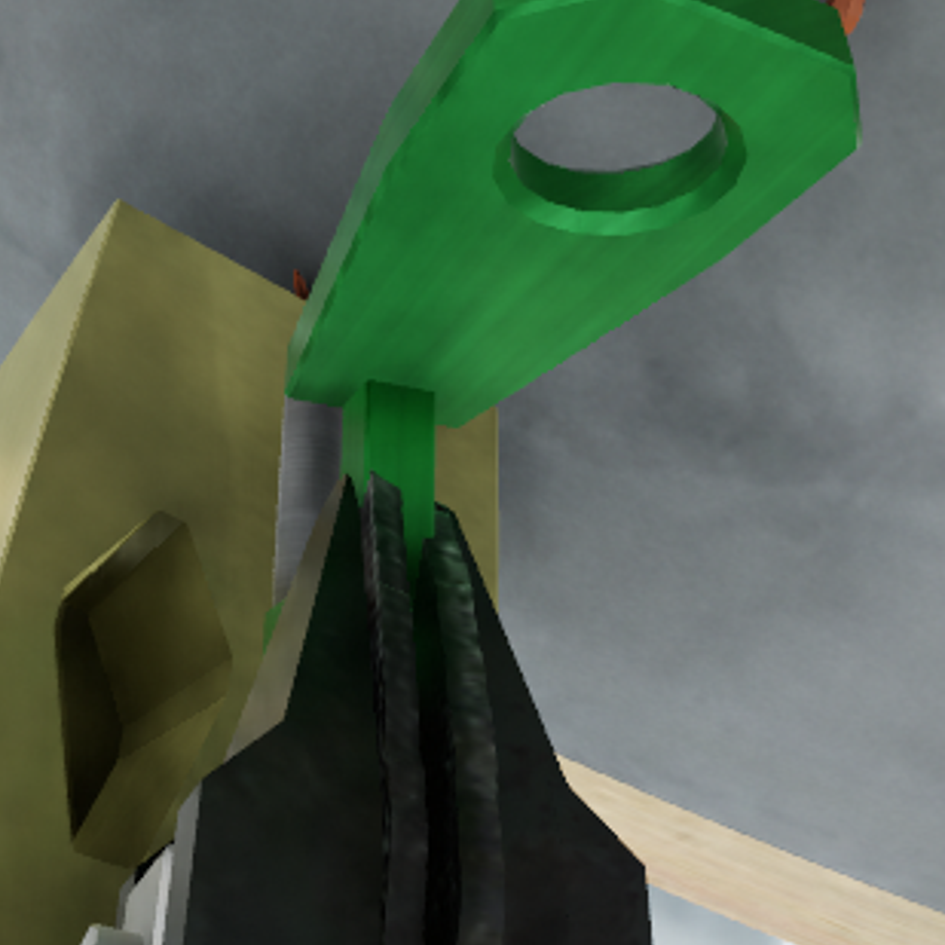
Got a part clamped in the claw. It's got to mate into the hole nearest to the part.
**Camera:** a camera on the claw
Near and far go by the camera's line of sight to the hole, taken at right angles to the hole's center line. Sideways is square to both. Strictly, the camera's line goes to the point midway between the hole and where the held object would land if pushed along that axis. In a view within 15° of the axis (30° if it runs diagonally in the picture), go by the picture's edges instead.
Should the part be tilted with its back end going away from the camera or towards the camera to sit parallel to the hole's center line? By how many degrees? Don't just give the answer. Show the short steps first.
If it were straight, the part would be seen about 45° from end-on
It's seen about 25° from end-on
Its back end leans 45 - 25 = 20° towards the camera, so its leading end points away from the camera
So: 20° away
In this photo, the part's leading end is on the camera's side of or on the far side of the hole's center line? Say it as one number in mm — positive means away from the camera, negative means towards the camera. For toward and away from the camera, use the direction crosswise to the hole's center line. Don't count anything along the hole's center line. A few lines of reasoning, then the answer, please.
Leading end at (300, 498), hole at (140, 676)
Gap along the axis ≈ 10.6 mm
Pushed straight in, it lands at (245, 542)
Its miss has a component of 165.5 px away from the camera
Scale that way ≈ 7.9 px/mm
Offset = 165.5 / 7.9 = 20.9 mm
So: +20.9
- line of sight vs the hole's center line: 33°
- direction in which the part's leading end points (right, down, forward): [-0.34, 0.38, 0.86]
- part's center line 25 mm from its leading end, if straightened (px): (460, 368)
